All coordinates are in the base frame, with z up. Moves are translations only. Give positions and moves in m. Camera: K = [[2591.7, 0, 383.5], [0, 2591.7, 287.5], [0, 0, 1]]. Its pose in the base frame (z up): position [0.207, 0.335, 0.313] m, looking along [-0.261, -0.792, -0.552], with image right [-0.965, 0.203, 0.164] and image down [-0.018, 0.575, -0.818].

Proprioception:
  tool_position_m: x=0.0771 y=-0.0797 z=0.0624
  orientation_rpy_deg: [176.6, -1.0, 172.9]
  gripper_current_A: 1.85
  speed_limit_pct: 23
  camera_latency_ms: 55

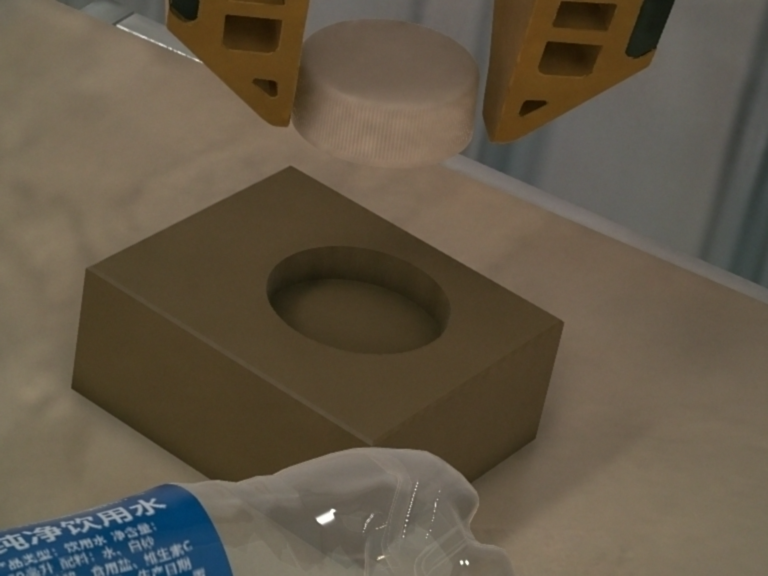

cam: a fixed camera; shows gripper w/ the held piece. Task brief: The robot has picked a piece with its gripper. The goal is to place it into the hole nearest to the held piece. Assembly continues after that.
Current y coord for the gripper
-0.0797
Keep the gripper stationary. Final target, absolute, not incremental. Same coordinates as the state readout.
x=0.0771 y=-0.0797 z=0.0624
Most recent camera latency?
55 ms
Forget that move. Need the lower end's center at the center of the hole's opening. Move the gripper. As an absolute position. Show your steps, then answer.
Now at x=0.0771 y=-0.0797 z=0.0624
Move by x=0.0026 y=0.0158 z=-0.0314
x: 0.0771 + 0.0026 = 0.0797
y: -0.0797 + 0.0158 = -0.0639
z: 0.0624 - 0.0314 = 0.0310
Answer: x=0.0797 y=-0.0639 z=0.0310
